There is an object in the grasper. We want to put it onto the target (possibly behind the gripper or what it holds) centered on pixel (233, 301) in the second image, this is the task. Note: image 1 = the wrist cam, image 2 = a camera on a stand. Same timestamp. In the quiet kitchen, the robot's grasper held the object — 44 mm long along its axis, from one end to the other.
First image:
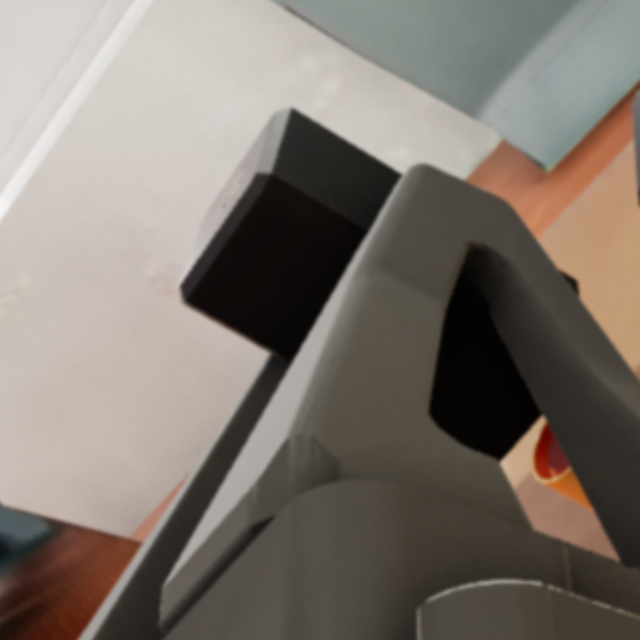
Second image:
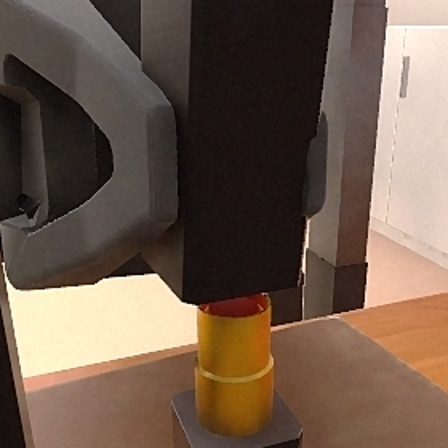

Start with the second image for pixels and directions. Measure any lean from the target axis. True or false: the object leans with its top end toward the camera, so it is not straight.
True

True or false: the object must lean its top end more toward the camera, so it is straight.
False

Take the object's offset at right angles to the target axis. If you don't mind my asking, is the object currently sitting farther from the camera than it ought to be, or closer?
closer

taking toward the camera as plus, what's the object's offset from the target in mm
+3.8 mm

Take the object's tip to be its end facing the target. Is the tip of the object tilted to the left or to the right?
The tip is tilted to the left.

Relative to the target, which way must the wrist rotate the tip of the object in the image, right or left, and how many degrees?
Right, 4 degrees

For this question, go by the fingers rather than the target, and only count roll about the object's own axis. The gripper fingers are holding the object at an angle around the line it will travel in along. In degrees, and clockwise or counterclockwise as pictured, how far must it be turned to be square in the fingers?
8 degrees, clockwise

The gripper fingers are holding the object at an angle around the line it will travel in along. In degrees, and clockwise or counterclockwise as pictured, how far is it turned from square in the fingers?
8 degrees, counterclockwise

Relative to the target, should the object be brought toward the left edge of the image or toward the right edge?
It should be brought toward the right edge.
